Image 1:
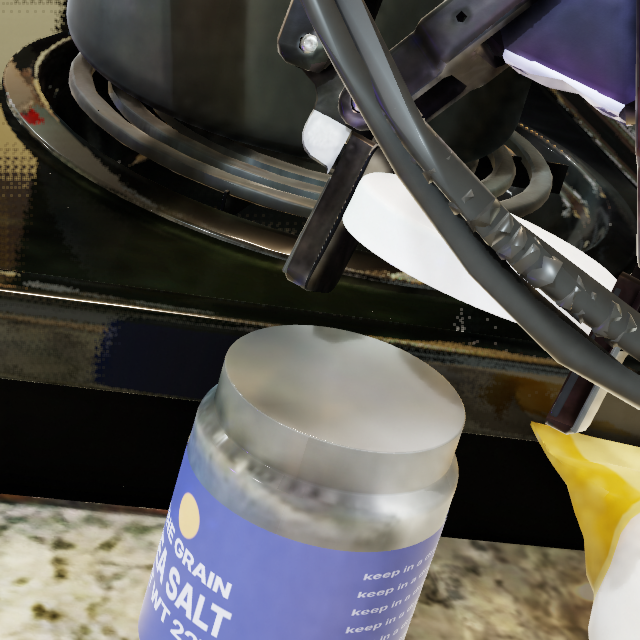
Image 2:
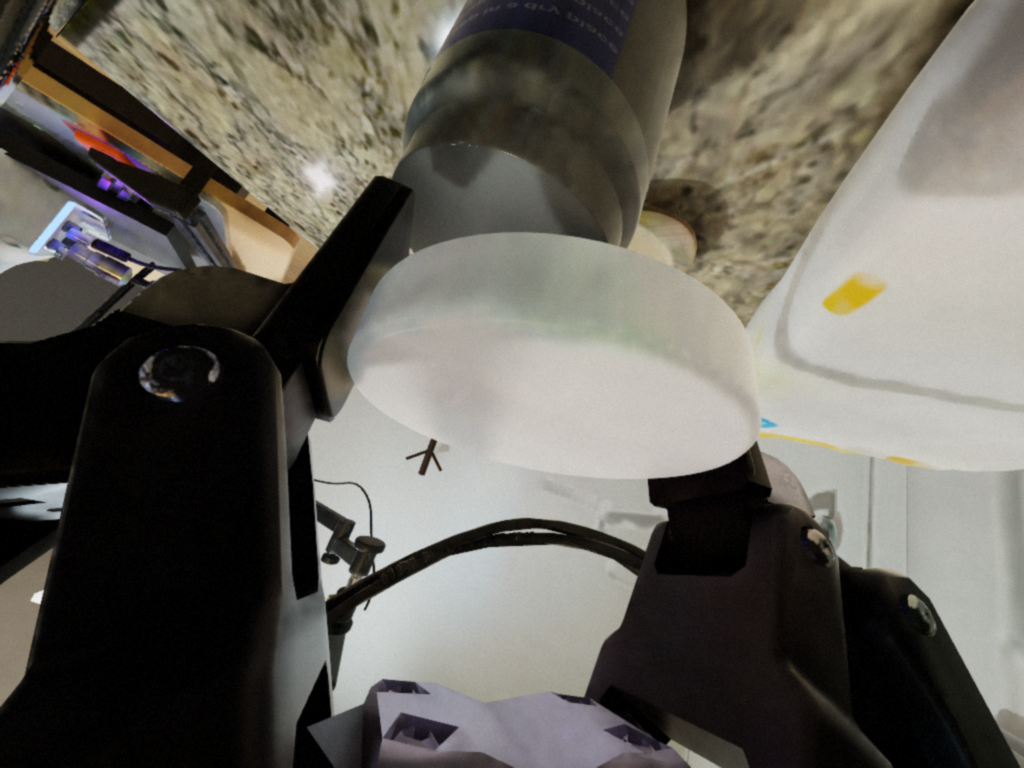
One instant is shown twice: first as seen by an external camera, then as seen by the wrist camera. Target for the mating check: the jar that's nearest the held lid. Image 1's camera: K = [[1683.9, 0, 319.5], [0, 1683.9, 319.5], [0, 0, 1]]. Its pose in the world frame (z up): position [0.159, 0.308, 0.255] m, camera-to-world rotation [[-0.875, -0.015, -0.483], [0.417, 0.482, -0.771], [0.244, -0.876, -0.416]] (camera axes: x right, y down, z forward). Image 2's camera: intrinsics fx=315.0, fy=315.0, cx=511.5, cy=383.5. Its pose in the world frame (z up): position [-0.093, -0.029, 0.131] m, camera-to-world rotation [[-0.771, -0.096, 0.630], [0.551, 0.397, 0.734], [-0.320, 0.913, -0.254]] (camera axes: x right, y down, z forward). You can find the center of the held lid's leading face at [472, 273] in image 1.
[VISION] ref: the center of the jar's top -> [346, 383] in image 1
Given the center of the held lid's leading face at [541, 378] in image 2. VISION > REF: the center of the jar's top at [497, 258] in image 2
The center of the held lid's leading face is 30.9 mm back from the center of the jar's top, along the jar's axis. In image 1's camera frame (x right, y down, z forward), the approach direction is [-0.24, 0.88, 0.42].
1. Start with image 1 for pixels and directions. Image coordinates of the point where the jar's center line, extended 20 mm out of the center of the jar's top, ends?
[368, 307]
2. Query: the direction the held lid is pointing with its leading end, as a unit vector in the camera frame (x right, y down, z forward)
[-0.38, 0.89, 0.26]
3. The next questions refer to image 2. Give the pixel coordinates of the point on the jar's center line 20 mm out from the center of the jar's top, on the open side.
[470, 325]
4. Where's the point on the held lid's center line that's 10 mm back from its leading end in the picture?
[532, 427]
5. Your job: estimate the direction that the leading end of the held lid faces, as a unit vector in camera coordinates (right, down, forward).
[0.20, -0.88, 0.43]
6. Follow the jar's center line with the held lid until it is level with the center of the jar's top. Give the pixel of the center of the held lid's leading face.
[583, 251]
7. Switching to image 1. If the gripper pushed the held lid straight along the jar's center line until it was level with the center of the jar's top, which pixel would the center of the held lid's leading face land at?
[435, 389]
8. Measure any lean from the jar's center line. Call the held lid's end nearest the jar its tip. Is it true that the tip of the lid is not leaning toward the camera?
No
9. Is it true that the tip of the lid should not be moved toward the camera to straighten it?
Yes
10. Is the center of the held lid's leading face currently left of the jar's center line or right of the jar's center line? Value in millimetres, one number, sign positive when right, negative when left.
+20.5
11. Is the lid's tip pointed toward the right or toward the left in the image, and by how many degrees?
Toward the left, 6.6°
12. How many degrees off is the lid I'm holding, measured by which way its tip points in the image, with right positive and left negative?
-6.6°
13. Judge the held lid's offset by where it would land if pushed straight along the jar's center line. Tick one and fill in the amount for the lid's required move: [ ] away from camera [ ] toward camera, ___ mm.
Toward camera, 11.1 mm
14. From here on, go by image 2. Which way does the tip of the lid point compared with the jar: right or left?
Left
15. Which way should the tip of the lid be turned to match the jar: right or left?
Right
